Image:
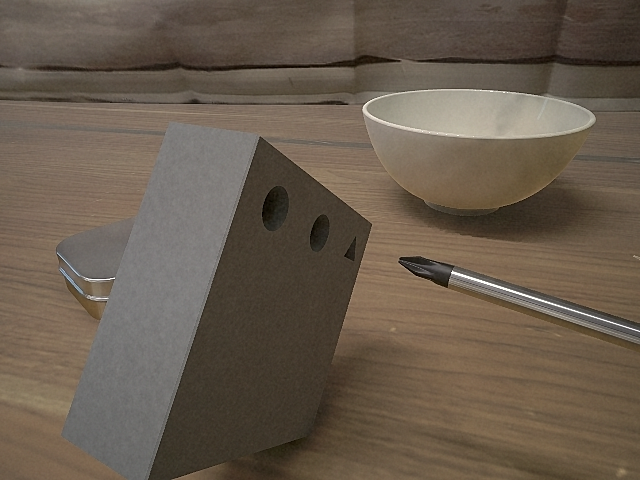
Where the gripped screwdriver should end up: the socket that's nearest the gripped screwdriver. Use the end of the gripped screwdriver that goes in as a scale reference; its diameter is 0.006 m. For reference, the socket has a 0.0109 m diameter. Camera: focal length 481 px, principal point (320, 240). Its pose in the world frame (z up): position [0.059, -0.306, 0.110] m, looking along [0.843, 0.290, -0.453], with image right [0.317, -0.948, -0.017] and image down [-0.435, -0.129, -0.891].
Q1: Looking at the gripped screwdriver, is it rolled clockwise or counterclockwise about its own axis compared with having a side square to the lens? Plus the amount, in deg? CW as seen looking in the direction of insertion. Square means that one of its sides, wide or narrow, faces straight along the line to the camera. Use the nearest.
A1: 7° clockwise
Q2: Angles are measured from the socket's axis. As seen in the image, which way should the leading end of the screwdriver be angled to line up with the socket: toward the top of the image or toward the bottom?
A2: bottom
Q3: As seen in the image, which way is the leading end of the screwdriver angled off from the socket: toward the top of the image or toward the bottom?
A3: top
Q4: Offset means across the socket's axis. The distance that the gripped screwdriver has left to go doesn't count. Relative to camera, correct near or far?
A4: Near
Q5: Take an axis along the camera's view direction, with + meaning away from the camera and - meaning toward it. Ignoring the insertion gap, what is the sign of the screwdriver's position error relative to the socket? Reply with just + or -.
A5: +
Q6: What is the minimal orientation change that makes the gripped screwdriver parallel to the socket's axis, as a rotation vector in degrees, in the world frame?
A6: [-5, 1, -1]
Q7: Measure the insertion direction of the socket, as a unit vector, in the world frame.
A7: [0.20, 0.98, 0.00]
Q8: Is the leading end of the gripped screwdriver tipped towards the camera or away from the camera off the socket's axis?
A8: towards
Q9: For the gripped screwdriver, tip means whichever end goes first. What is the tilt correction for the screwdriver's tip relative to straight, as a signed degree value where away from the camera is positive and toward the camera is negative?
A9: +3°
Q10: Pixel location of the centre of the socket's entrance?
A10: (319, 233)
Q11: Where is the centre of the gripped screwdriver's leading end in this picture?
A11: (399, 260)
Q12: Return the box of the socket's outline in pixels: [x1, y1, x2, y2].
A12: [309, 214, 329, 252]
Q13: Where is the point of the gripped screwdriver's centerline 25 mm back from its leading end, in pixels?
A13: (496, 291)
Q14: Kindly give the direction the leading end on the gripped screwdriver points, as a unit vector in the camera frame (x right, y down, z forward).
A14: [-0.87, -0.29, 0.41]
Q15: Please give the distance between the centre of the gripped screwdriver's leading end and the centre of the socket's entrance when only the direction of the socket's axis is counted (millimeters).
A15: 24
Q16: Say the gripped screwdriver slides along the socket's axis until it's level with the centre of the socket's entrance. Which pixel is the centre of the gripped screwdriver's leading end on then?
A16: (320, 240)
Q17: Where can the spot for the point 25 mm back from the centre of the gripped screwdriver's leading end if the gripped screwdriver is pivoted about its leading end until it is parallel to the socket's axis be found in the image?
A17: (498, 284)
